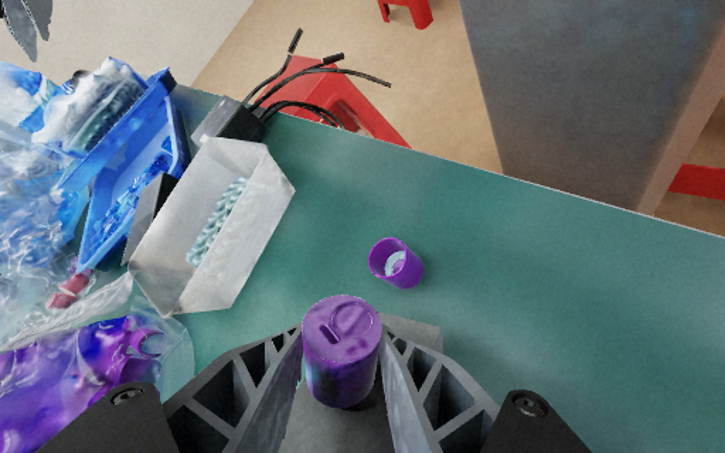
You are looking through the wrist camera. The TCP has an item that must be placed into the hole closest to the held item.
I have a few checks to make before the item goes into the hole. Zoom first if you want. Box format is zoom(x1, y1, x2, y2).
zoom(240, 243, 450, 453)
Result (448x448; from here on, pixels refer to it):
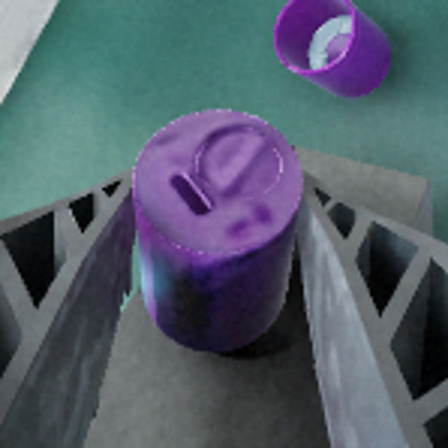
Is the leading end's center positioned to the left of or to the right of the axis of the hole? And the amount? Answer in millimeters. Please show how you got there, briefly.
Leading end at [215, 274], hole at [253, 283]
Gap along the axis ≈ 3.9 mm
Pushed straight in, it lands at [219, 289]
Its miss has a component of 34.8 px to the left
Scale that way ≈ 5.29 px/mm
Offset = 34.8 / 5.29 = 6.6 mm
Answer: left, 6.6 mm
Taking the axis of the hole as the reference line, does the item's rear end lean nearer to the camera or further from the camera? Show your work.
Leading end at [215, 274]
30 mm back along its center line: [218, 174]
If it were straight, that would be at [185, 150]
The difference has a component of 26.2 px nearer to the camera
At about 4.12 px/mm, that's 26.2 / 4.12 = 6.4 mm
Its rear end leans asin(6.4 / 30) = 12° that way, so its leading end points further from the camera
Answer: nearer
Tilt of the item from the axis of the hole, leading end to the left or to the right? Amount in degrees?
left, 9 deg
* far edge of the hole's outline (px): [238, 225]
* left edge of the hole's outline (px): [178, 306]
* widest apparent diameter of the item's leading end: 147 px
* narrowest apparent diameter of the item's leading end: 142 px
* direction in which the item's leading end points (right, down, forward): [-0.06, 0.82, 0.57]
